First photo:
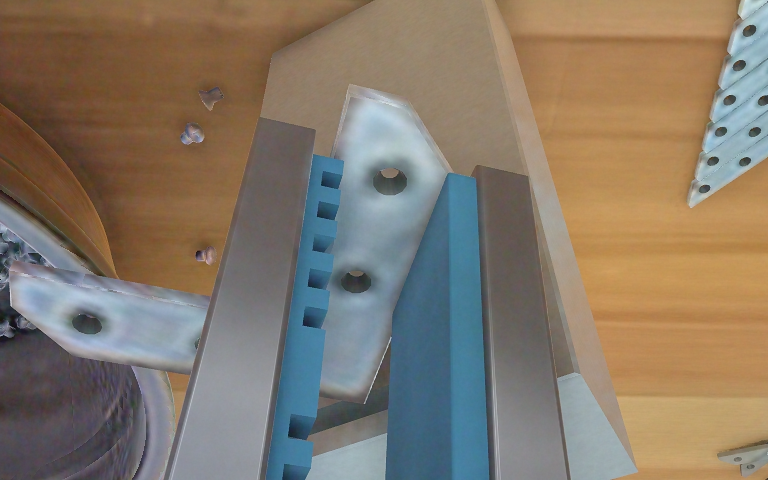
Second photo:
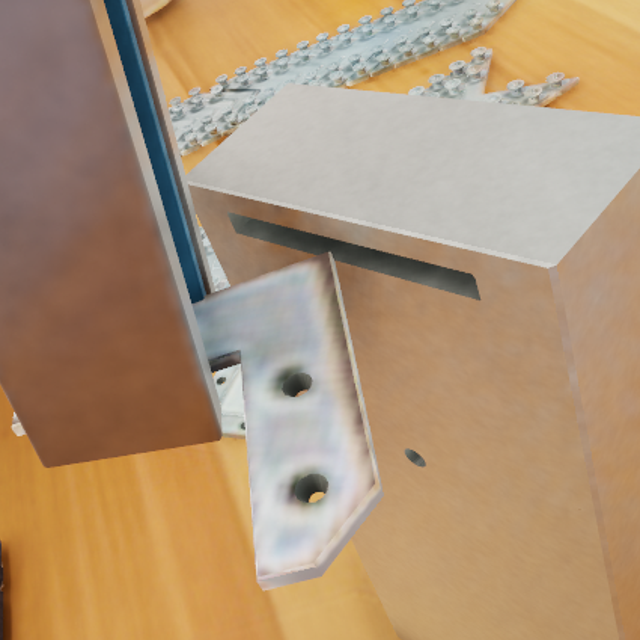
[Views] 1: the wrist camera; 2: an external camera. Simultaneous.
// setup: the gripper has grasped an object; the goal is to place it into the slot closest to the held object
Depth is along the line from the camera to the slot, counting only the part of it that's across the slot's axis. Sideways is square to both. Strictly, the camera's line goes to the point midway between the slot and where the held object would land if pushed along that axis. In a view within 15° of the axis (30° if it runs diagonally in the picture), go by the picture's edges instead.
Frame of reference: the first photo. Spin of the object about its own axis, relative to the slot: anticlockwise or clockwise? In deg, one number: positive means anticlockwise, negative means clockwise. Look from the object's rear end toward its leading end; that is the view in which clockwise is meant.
1
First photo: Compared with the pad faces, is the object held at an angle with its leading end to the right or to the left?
right
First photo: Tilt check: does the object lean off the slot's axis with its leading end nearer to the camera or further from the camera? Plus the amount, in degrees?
nearer, 2 deg
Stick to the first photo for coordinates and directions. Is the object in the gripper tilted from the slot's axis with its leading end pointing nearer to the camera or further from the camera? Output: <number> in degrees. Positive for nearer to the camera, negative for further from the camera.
2
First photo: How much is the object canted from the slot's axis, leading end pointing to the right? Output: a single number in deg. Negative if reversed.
0
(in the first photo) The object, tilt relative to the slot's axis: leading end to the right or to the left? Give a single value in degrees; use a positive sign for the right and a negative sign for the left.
0
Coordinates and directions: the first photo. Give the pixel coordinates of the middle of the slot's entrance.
(367, 403)
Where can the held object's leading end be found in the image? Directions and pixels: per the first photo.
(365, 399)
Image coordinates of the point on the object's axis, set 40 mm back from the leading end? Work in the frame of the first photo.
(172, 193)
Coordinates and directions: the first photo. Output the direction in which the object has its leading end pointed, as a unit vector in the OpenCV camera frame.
[0.50, 0.66, 0.56]
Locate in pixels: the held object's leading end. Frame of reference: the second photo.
(332, 255)
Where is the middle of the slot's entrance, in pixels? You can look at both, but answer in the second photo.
(338, 251)
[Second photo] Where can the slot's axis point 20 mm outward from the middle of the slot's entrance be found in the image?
(236, 355)
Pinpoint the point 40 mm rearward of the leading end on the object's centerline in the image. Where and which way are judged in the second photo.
(124, 488)
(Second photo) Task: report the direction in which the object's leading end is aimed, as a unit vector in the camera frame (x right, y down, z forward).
[0.65, -0.69, 0.31]
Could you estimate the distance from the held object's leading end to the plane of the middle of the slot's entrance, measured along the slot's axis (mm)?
1 mm
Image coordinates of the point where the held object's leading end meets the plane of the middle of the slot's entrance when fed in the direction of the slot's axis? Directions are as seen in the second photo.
(337, 250)
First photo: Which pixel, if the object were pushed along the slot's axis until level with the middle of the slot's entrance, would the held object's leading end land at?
(368, 403)
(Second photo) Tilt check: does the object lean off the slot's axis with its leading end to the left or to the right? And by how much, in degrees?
left, 2 deg
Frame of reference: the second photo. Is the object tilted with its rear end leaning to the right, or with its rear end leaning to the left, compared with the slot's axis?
right
